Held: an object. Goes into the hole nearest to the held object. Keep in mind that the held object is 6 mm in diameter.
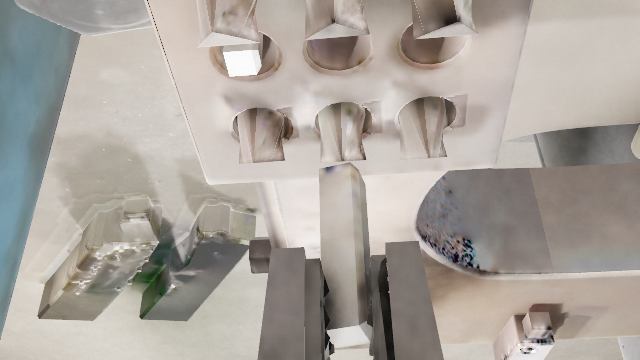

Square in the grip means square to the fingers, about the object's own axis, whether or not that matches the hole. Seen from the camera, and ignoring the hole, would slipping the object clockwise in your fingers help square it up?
Yes
